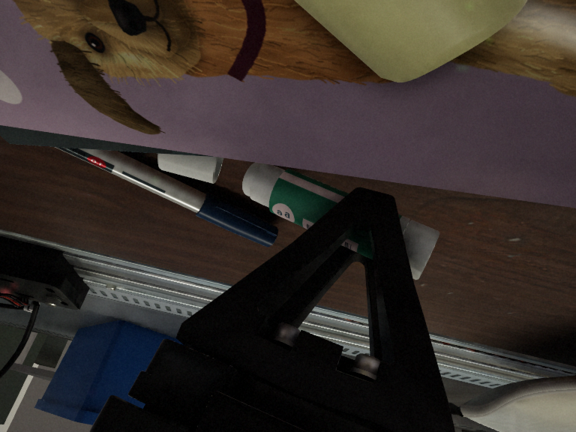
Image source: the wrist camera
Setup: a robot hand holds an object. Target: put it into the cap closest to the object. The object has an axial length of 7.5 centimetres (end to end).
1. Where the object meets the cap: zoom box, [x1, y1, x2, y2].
[140, 100, 320, 280]
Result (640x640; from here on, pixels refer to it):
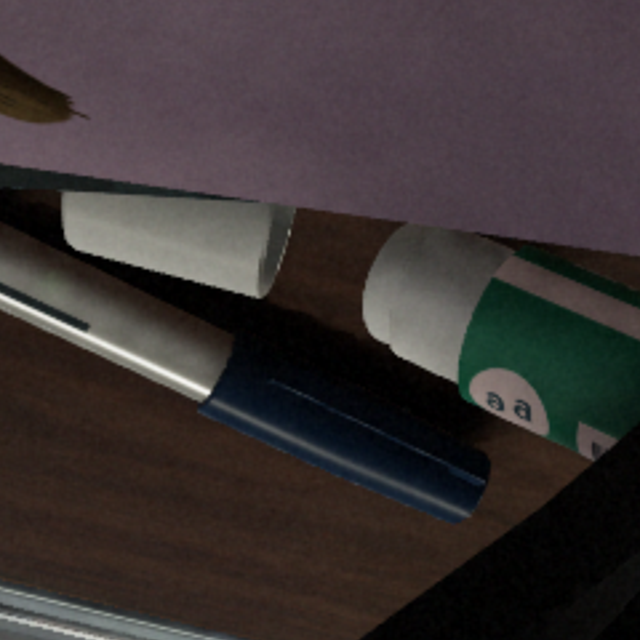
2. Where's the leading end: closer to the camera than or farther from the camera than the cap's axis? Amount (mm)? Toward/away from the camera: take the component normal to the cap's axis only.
Unclear from this view: probably between 2.0 mm farther and 12.0 mm farther. A closer look or another angle would help.
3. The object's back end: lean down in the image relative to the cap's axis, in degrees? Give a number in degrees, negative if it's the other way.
8
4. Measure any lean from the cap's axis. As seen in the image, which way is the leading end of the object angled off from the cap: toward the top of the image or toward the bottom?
top
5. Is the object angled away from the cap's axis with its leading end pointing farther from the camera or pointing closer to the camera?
Farther
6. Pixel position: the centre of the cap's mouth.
[284, 212]
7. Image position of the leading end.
[395, 276]
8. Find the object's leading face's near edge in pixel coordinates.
[368, 266]
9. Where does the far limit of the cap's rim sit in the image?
[293, 216]
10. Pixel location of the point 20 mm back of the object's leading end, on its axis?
[544, 343]
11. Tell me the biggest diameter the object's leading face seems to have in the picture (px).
128
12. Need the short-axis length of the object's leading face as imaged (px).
55
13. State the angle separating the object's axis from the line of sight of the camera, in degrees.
65
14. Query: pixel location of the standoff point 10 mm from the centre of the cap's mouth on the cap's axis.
[373, 236]
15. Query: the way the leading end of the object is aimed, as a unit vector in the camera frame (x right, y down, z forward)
[-0.86, -0.40, 0.31]
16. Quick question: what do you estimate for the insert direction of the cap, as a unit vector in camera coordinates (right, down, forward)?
[-0.97, -0.25, -0.07]
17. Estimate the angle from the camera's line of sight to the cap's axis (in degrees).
83
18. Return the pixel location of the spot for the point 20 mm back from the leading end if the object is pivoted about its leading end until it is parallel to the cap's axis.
[561, 320]
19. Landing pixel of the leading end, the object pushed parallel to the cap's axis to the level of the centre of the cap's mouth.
[285, 247]
